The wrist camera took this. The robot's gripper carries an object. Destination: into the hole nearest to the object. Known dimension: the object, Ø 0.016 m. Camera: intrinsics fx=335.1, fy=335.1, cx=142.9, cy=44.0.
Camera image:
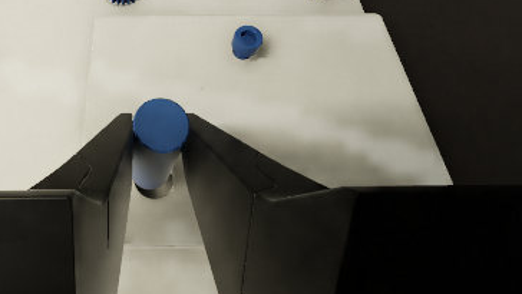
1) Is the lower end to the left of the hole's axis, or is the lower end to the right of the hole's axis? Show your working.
Lower end at (149, 168), hole at (154, 176)
Gap along the axis ≈ 5.0 mm
Pushed straight in, it lands at (149, 170)
Its miss has a component of 4.3 px to the left
Scale that way ≈ 2.43 px/mm
Offset = 4.3 / 2.43 = 1.8 mm
=> left
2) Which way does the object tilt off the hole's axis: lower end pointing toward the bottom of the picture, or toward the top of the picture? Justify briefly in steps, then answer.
Lower end at (149, 168)
30 mm back along its center line: (156, 145)
If it were straight, that would be at (148, 150)
The difference has a component of 5.7 px toward the top of the picture
At about 3.14 px/mm, that's 5.7 / 3.14 = 1.8 mm
Its top leans asin(1.8 / 30) = 3° that way, so its lower end points toward the bottom of the picture
=> down
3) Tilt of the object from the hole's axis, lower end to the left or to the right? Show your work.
Lower end at (149, 168)
30 mm back along its center line: (156, 145)
If it were straight, that would be at (148, 150)
The difference has a component of 7.5 px to the right
At about 3.09 px/mm, that's 7.5 / 3.09 = 2.4 mm
Its top leans asin(2.4 / 30) = 5° that way, so its lower end points to the left
=> left
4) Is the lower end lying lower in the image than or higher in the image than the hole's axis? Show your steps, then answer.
Lower end at (149, 168), hole at (154, 176)
Gap along the axis ≈ 5.0 mm
Pushed straight in, it lands at (149, 170)
Its miss has a component of 5.4 px toward the top of the picture
Scale that way ≈ 2.57 px/mm
Offset = 5.4 / 2.57 = 2.1 mm
=> higher
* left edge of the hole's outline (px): (133, 176)
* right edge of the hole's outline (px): (174, 176)
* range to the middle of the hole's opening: 14.7 cm
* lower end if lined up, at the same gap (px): (154, 174)
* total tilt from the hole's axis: 6 degrees
